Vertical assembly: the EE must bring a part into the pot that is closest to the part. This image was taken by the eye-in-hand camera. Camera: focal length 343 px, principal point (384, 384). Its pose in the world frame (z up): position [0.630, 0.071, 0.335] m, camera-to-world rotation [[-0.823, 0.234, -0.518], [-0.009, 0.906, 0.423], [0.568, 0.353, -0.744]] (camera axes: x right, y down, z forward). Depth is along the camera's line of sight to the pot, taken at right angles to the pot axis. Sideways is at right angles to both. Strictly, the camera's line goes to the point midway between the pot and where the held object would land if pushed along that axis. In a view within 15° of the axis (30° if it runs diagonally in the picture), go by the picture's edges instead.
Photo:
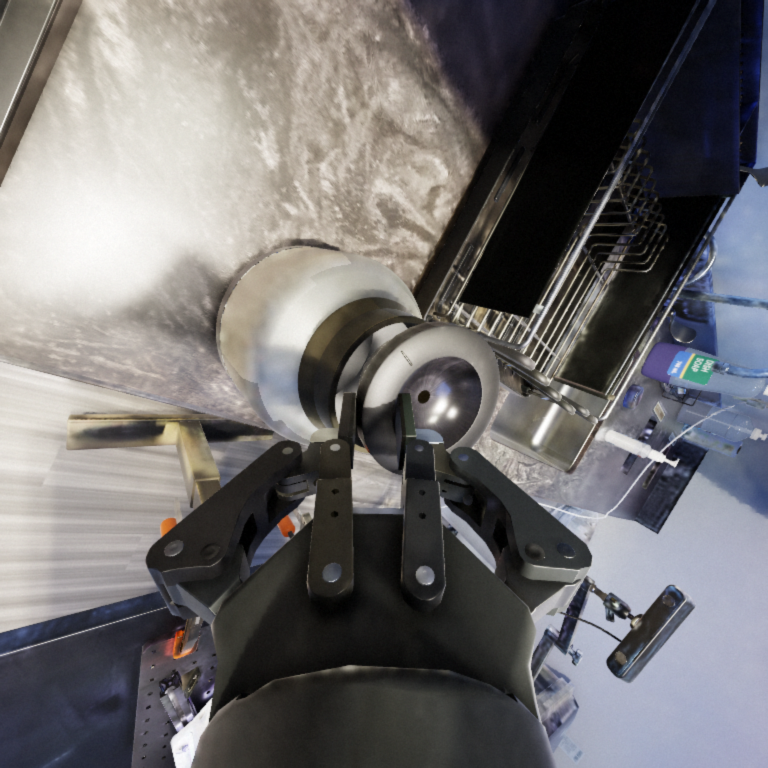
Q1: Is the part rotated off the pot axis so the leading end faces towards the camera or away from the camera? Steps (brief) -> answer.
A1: If it were straight, the part would be seen about 45° from end-on
It's seen about 36° from end-on
Its back end leans 45 - 36 = 9° towards the camera, so its leading end points away from the camera
Final answer: Away
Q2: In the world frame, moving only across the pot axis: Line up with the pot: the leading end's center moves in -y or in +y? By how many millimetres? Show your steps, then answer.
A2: Move down in the image ≈ 6.3 mm, along [0.61, 0.79, 0.00]
Move away from the camera ≈ 4.5 mm, along [-0.79, 0.61, 0.00]
y: 6.3 × 0.79 + 4.5 × 0.61 = 7.7 mm
Final answer: 7.7 mm +y
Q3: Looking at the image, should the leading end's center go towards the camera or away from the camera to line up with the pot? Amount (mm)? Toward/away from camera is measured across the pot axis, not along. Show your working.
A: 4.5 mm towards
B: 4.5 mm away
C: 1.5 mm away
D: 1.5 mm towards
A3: Leading end at (403, 382), pot at (395, 389)
Gap along the axis ≈ 7.7 mm
Pushed straight in, it lands at (396, 378)
Its miss has a component of 4.8 px towards the camera
Scale that way ≈ 1.07 px/mm
Offset = 4.8 / 1.07 = 4.5 mm
Final answer: B
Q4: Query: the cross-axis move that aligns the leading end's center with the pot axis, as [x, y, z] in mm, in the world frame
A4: [0.3, 7.7, 0.0]
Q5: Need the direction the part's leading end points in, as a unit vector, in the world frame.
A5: [-0.15, 0.06, -0.99]
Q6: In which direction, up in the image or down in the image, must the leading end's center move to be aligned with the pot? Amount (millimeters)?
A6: 6.3 mm down
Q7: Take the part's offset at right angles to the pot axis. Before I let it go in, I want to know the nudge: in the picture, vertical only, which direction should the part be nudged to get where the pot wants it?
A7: Down
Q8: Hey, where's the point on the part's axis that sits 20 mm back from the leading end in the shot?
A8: (419, 393)
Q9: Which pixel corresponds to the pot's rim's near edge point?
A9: (347, 361)
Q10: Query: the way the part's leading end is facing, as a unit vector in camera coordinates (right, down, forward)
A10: [-0.44, -0.33, 0.84]
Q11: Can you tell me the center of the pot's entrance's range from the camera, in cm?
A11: 23.5 cm
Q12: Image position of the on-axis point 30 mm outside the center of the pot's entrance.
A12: (424, 406)
